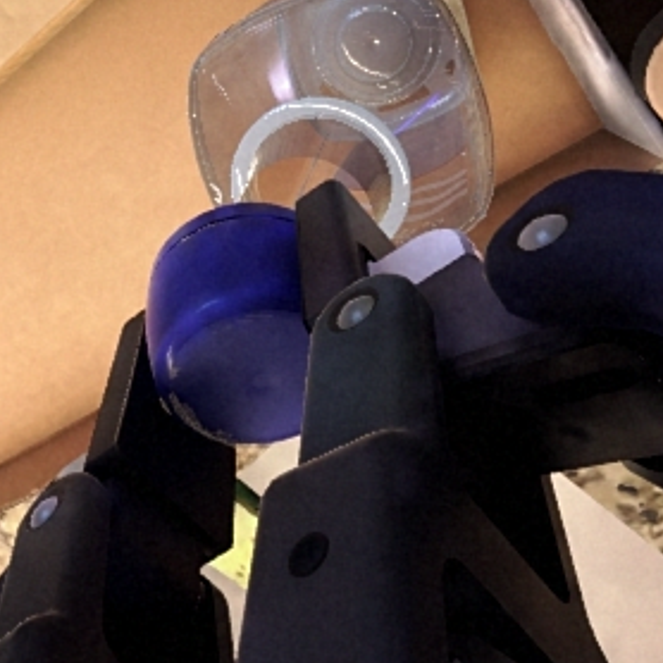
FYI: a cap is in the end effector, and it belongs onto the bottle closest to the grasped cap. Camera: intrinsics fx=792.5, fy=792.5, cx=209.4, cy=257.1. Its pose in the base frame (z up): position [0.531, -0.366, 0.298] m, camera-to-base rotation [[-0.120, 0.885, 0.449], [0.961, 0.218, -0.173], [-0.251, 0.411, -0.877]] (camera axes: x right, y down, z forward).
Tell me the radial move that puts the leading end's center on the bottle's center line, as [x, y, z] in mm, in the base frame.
[-5.4, 6.1, 0.0]

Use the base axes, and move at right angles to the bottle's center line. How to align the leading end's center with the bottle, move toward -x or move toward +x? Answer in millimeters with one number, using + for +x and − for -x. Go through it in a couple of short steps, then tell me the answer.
Move to the right ≈ 4.8 mm, along [0.22, 0.98, 0.00]
Move further from the camera ≈ -6.6 mm, along [0.98, -0.22, 0.00]
x: 4.8 × 0.22 + -6.6 × 0.98 = -5.4 mm
=> -5.4

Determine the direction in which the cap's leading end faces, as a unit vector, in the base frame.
[-0.16, -0.33, -0.93]

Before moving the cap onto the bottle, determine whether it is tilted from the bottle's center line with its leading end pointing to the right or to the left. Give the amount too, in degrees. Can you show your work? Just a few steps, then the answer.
Leading end at (245, 279)
20 mm back along its center line: (259, 371)
If it were straight, that would be at (213, 345)
The difference has a component of 53.3 px to the right
At about 7.55 px/mm, that's 53.3 / 7.55 = 7.1 mm
Its rear end leans asin(7.1 / 20) = 21° that way, so its leading end points to the left
=> 21 deg left

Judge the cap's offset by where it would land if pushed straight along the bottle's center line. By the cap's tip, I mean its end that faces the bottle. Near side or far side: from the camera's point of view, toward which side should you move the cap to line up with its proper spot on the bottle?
Near side

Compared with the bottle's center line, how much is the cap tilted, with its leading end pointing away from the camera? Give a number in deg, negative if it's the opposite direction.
-5

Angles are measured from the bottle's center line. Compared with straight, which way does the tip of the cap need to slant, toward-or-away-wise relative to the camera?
Away from the camera

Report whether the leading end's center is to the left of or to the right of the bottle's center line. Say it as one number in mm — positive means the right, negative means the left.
-4.8

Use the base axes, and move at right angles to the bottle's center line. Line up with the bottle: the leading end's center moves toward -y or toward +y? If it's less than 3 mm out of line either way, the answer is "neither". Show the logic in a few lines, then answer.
Move to the right ≈ 4.8 mm, along [0.22, 0.98, 0.00]
Move further from the camera ≈ -6.6 mm, along [0.98, -0.22, 0.00]
y: 4.8 × 0.98 + -6.6 × -0.22 = 6.2 mm
=> +y
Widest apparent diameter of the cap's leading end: 192 px
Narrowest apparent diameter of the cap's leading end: 150 px
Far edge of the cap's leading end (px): (213, 348)
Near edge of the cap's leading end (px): (282, 202)
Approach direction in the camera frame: [0.25, -0.41, 0.88]
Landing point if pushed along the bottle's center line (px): (262, 245)
